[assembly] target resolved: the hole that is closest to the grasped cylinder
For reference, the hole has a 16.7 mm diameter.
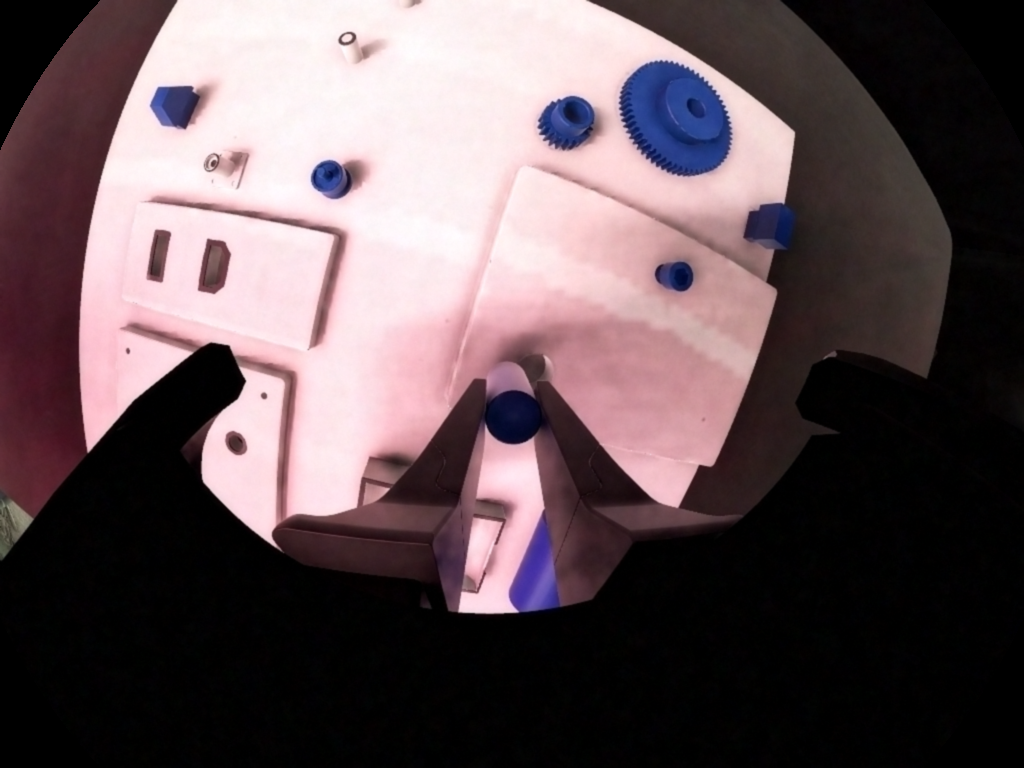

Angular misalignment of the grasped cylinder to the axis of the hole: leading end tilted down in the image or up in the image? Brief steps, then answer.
Leading end at [506, 380]
30 mm back along its center line: [509, 399]
If it were straight, that would be at [520, 405]
The difference has a component of 5.9 px up in the image
At about 2.88 px/mm, that's 5.9 / 2.88 = 2.0 mm
Its back end leans asin(2.0 / 30) = 4° that way, so its leading end points down in the image
Answer: down
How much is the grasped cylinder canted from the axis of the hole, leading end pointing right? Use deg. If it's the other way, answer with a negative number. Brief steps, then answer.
Leading end at [506, 380]
30 mm back along its center line: [509, 399]
If it were straight, that would be at [520, 405]
The difference has a component of 10.7 px left
At about 3.01 px/mm, that's 10.7 / 3.01 = 3.6 mm
Its back end leans asin(3.6 / 30) = 7° that way, so its leading end points right
Answer: 7
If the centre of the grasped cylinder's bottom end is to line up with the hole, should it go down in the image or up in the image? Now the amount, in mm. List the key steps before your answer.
Leading end at [506, 380], hole at [534, 372]
Gap along the axis ≈ 4.8 mm
Pushed straight in, it lands at [504, 377]
Its miss has a component of 3.6 px down in the image
Scale that way ≈ 2.32 px/mm
Offset = 3.6 / 2.32 = 1.6 mm
Answer: 1.6 mm up
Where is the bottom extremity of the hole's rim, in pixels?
[533, 392]
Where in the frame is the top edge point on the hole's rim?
[534, 353]
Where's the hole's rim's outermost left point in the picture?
[514, 373]
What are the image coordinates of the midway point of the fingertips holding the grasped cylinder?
[505, 391]
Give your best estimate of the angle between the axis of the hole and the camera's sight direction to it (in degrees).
19
